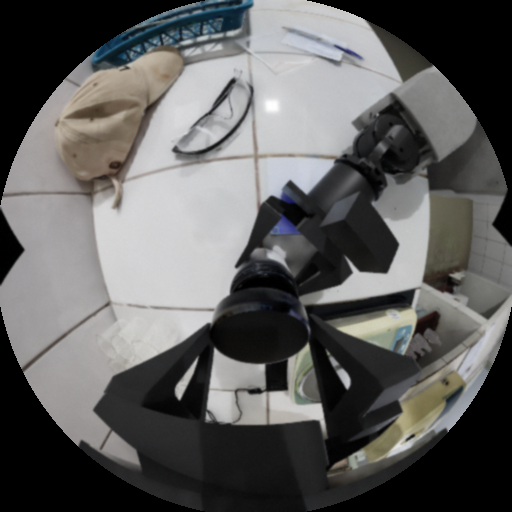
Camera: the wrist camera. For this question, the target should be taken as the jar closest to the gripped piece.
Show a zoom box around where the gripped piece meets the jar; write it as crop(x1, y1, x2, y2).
crop(190, 220, 360, 390)
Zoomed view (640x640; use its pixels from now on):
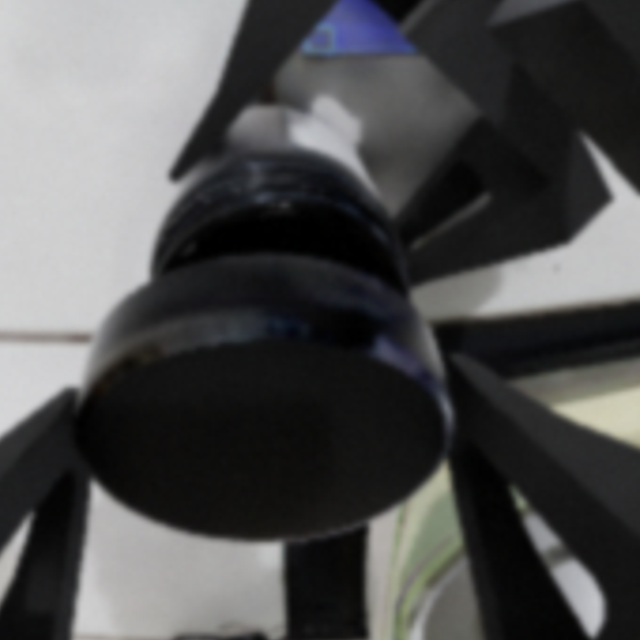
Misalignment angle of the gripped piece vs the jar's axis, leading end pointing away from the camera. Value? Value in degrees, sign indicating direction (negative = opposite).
-15
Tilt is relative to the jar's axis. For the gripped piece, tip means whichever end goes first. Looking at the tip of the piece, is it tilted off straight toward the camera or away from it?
Toward
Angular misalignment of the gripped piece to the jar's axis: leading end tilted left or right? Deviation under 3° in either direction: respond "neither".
neither
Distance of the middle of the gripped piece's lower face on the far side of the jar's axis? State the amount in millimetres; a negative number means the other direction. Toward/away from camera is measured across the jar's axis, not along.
-0.6
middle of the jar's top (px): (279, 329)
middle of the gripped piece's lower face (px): (263, 388)
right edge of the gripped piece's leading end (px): (436, 376)
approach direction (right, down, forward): [0.02, -0.23, 0.97]
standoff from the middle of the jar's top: 23.1 mm
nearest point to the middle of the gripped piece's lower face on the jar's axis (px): (282, 390)
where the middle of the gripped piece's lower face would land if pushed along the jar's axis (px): (263, 327)
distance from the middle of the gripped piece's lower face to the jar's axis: 3.6 mm
